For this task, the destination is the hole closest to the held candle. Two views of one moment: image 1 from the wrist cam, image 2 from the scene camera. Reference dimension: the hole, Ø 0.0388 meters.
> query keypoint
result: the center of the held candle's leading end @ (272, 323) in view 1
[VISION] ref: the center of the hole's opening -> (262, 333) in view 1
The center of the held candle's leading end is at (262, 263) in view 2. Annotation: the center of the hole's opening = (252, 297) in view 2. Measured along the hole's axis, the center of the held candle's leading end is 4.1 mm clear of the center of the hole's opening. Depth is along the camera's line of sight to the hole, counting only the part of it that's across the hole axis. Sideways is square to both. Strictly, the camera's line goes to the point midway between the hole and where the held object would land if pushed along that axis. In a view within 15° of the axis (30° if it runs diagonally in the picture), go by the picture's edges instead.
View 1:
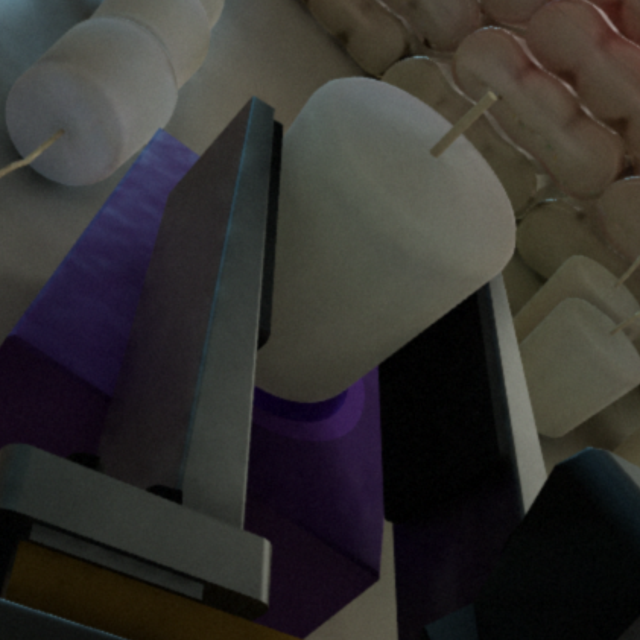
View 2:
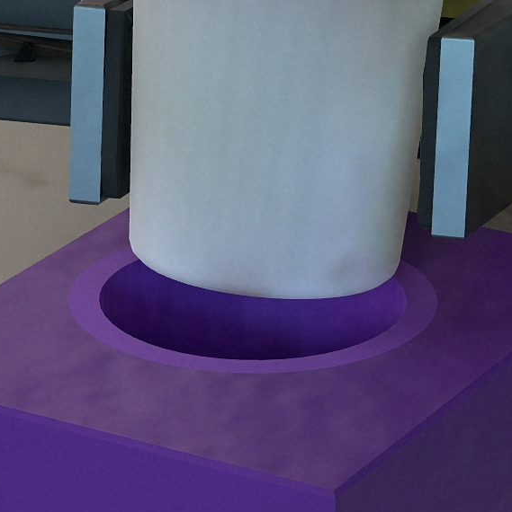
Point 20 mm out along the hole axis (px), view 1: (329, 259)
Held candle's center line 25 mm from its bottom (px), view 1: (355, 235)
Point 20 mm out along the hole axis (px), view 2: (254, 150)
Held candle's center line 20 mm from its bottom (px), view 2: (277, 110)
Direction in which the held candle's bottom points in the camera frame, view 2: [-0.09, 0.96, 0.27]
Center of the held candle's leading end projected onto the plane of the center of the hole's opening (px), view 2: (262, 293)
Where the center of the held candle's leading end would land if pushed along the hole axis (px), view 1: (259, 337)
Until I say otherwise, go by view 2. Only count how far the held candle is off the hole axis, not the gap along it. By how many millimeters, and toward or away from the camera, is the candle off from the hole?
1 mm away from the camera.
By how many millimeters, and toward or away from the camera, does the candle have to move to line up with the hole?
1 mm toward the camera.
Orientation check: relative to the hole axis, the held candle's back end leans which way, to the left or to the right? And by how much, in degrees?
5° right
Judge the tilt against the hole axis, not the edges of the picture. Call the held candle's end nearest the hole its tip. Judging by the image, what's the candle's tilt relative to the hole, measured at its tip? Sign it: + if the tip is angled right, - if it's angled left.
-5°
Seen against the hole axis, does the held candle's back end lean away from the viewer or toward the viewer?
Away
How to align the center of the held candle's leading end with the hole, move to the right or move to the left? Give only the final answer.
Left
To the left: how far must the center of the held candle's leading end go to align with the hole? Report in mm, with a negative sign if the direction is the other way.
+1
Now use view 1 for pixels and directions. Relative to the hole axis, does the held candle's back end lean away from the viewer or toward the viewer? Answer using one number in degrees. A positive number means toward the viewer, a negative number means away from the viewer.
+8
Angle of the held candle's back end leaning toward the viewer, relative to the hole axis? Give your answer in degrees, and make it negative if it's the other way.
+8
